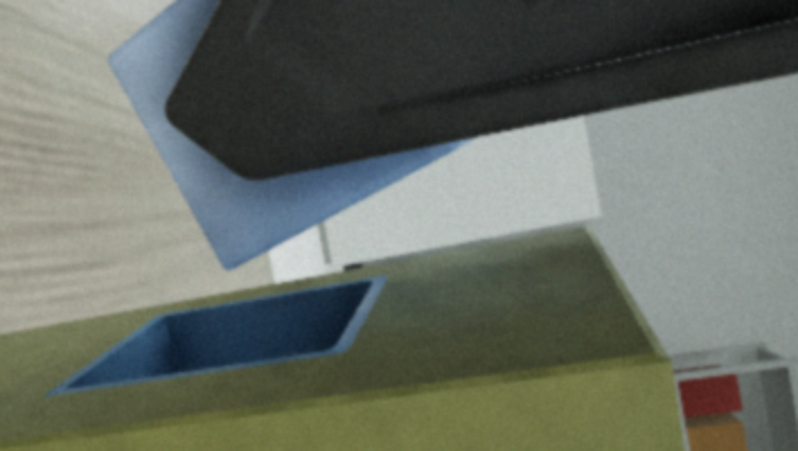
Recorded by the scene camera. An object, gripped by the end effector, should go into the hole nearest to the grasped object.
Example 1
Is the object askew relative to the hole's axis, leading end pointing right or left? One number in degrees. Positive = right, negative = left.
15

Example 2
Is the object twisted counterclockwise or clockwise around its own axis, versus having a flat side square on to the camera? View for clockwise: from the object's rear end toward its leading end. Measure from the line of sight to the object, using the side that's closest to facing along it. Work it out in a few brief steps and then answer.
Across its leading end, its midline runs from [272, 245] to [489, 131]
Square to the camera, that would run from [261, 252] to [490, 130]
So it's rolled about 20° clockwise
Answer: Clockwise

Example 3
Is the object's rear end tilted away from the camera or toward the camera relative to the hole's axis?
Away

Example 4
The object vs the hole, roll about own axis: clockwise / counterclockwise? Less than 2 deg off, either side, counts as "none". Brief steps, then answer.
Across its leading end, its midline runs from [272, 245] to [489, 131]
Matched to the hole, that would run from [266, 249] to [491, 129]
So it's rolled about 9° clockwise
Answer: Clockwise
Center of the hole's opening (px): [231, 329]
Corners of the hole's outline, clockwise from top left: [57, 391], [163, 316], [376, 278], [333, 349]
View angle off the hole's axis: 78 deg
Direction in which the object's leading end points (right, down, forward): [0.48, 0.88, 0.06]
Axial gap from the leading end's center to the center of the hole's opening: 12.0 mm
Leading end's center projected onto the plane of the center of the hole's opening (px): [392, 288]
